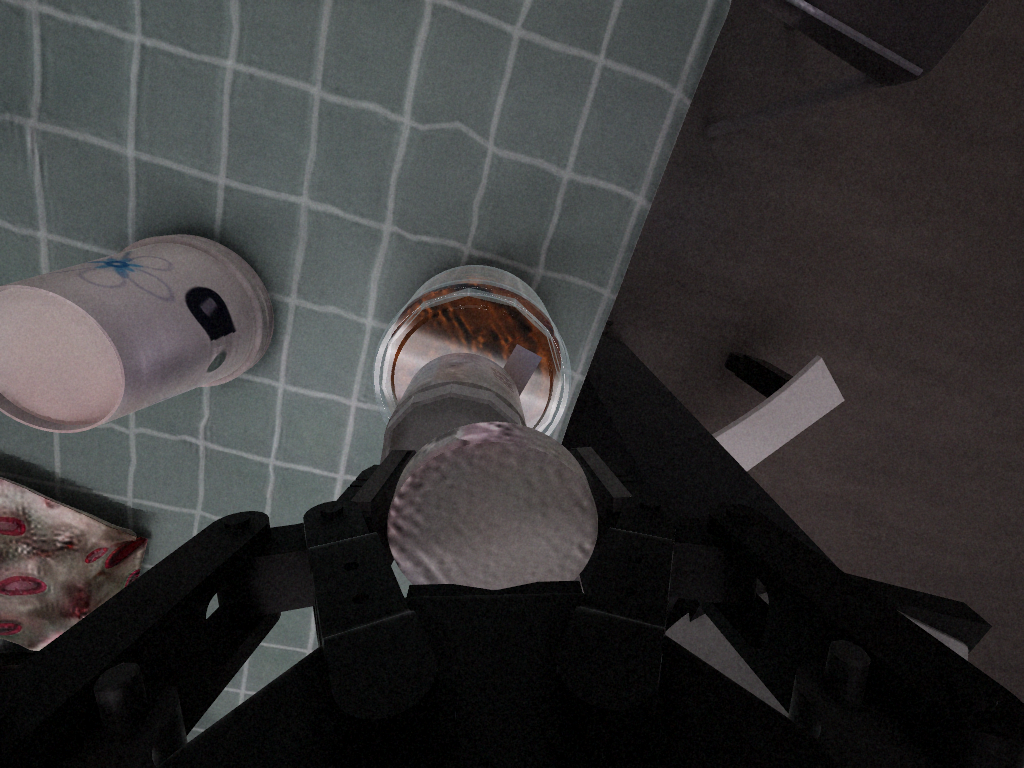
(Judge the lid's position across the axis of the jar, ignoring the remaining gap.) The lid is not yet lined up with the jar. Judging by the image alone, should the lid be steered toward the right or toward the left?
Toward the left
